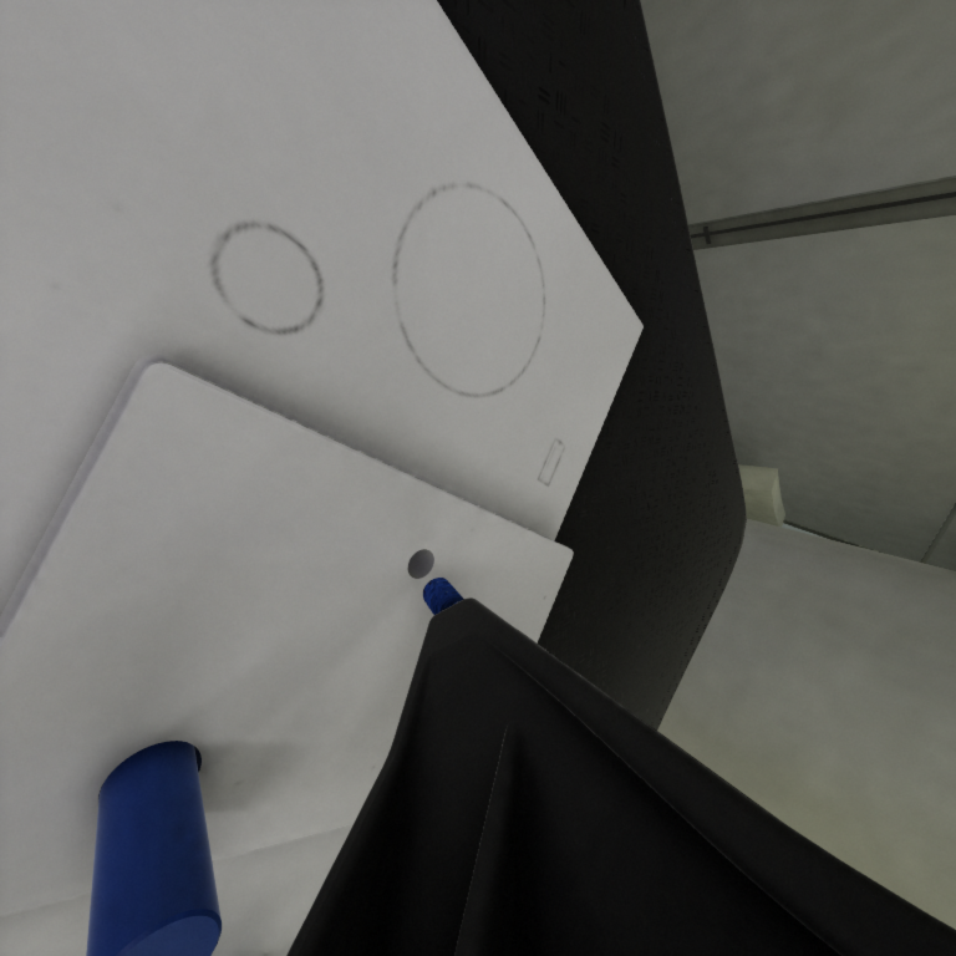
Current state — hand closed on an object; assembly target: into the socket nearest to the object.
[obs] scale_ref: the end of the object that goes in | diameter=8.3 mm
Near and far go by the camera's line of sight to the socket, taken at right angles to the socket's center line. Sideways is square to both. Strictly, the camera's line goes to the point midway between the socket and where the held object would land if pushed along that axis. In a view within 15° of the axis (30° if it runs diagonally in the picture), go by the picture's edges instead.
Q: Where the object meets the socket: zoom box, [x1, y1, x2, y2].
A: [360, 510, 490, 640]
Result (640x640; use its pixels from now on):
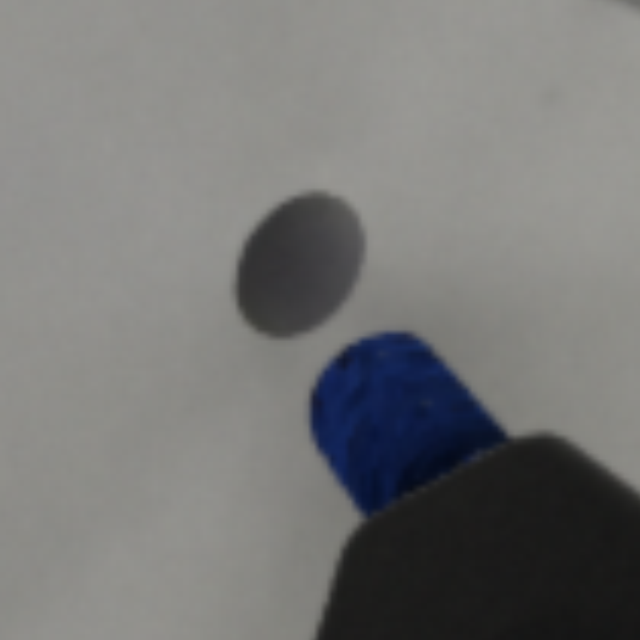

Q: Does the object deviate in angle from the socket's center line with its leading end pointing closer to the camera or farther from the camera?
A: Farther

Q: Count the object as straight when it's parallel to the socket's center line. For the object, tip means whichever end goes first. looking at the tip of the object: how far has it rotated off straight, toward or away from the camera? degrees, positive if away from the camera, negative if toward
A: +15.5°

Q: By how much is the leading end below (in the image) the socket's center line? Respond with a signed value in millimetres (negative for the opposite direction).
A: 3.6

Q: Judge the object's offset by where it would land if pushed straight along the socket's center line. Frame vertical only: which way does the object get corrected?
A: Toward the top
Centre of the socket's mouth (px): (303, 265)
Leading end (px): (376, 399)
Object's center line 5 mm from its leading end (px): (405, 436)
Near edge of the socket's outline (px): (256, 230)
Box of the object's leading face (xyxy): [305, 328, 445, 469]
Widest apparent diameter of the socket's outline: 154 px
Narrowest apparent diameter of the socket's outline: 113 px
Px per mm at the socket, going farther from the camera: 12.6
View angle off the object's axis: 29.7 deg
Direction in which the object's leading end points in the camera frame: [-0.40, -0.14, 0.91]
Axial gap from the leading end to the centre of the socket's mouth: 11.6 mm
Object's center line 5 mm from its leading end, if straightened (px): (428, 438)
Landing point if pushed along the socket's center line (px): (268, 316)
